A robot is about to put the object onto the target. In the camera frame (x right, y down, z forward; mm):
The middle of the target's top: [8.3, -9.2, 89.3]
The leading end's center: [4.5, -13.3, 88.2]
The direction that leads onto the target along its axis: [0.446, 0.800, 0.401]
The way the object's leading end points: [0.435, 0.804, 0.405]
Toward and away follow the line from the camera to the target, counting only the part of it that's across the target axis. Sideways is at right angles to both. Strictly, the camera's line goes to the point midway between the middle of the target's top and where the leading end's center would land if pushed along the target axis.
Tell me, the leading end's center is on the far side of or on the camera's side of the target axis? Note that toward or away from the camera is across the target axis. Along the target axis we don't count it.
Far side
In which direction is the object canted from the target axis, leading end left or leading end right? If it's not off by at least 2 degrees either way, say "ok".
ok
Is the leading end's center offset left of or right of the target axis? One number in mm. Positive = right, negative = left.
-1.5
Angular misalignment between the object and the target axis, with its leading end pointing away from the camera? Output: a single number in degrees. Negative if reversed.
0
